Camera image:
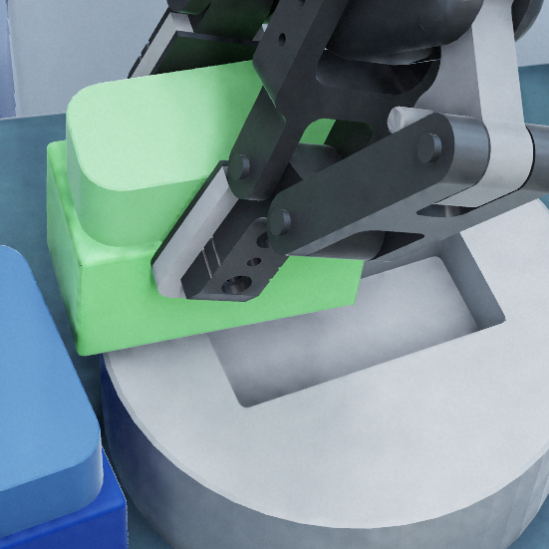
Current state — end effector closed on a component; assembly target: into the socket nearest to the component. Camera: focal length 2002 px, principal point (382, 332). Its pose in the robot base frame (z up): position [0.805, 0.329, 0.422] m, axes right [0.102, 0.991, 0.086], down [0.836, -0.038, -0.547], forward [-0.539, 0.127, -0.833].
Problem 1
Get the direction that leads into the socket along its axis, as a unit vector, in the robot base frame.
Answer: [0.00, 0.00, -1.00]
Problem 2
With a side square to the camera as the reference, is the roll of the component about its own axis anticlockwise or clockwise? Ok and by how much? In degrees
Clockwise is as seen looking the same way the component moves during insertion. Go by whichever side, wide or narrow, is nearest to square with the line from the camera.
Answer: 19.3 deg anticlockwise
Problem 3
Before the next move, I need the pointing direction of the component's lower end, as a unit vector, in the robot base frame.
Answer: [-0.02, -0.05, -1.00]
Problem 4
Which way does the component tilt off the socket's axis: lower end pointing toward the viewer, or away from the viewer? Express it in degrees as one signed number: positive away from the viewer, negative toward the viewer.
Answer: +0.8
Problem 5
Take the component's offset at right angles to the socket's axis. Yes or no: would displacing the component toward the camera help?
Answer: Yes
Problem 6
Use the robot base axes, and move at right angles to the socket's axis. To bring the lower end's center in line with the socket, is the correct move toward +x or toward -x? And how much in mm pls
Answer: 6.6 mm +x
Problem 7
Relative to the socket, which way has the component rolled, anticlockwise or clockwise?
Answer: Clockwise
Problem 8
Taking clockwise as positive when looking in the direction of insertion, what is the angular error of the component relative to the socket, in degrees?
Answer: 6.5°
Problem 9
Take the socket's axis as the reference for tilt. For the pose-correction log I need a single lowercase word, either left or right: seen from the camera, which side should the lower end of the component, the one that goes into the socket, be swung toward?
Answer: right
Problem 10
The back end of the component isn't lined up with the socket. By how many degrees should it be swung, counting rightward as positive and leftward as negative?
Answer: -2.7°
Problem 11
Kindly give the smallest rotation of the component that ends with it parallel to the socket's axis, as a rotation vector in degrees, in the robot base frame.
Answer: [3, -1, 0]
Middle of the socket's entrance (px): (348, 305)
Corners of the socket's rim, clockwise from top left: (186, 289), (446, 209), (509, 321), (241, 409)
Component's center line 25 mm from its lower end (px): (208, 209)
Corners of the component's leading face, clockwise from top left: (45, 239), (316, 193), (356, 306), (77, 359)
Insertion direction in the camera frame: [-0.09, 0.55, 0.83]
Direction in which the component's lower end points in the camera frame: [-0.13, 0.53, 0.84]
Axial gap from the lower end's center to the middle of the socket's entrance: 5.5 mm
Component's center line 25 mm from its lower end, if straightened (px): (202, 207)
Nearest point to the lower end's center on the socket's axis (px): (349, 292)
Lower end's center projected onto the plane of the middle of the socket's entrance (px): (201, 287)
